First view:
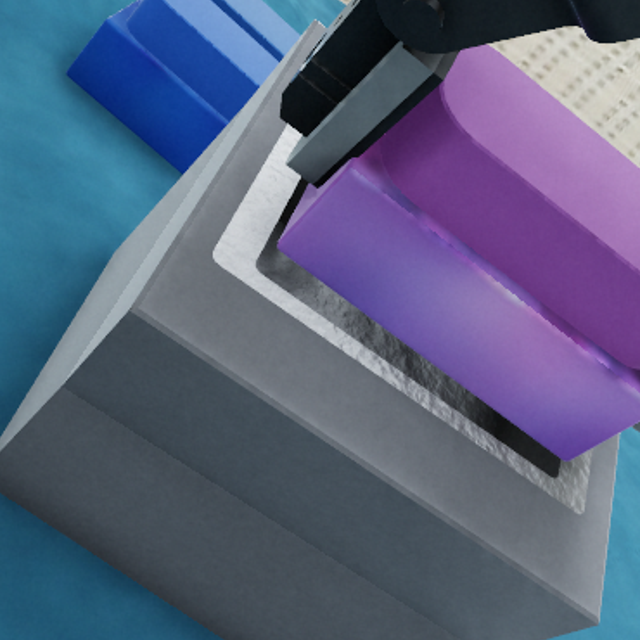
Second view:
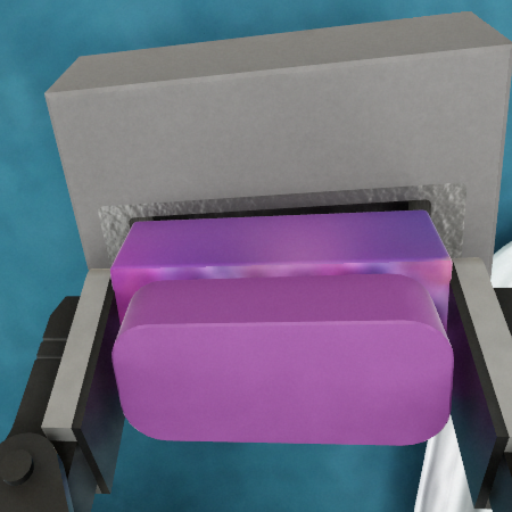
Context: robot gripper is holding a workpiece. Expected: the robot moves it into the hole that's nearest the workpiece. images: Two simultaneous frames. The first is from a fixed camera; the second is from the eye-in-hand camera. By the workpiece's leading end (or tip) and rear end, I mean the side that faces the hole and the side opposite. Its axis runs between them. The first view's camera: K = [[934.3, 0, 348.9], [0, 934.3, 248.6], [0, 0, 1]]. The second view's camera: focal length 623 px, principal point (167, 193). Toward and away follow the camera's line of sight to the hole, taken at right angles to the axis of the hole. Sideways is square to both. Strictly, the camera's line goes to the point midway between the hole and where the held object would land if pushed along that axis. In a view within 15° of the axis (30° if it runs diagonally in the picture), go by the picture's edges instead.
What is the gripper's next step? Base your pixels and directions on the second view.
Tilt the workpiece's rear end 5° further from the camera, pivoting on its leading end. Then guide it straight in.

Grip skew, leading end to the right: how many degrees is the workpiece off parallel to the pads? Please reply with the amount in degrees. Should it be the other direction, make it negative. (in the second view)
-1
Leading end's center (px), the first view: (443, 301)
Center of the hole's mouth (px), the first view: (434, 309)
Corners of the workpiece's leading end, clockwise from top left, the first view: (328, 144), (579, 342), (565, 468), (272, 249)
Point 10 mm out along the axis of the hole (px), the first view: (471, 283)
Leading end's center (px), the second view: (277, 277)
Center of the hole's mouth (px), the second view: (278, 272)
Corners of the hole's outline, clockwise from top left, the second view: (127, 218), (431, 198), (425, 325), (151, 332)
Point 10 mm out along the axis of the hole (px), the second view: (278, 299)
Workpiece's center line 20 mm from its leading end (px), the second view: (278, 330)
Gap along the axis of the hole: 2 mm
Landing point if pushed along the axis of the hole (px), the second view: (277, 270)
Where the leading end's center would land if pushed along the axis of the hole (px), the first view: (434, 307)

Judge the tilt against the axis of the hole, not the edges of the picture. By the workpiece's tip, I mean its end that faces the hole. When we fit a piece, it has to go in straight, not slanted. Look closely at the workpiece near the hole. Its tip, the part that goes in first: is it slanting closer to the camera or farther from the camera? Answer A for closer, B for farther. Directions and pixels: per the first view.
A

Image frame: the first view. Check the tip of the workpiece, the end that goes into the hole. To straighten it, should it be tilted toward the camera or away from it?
Away from it
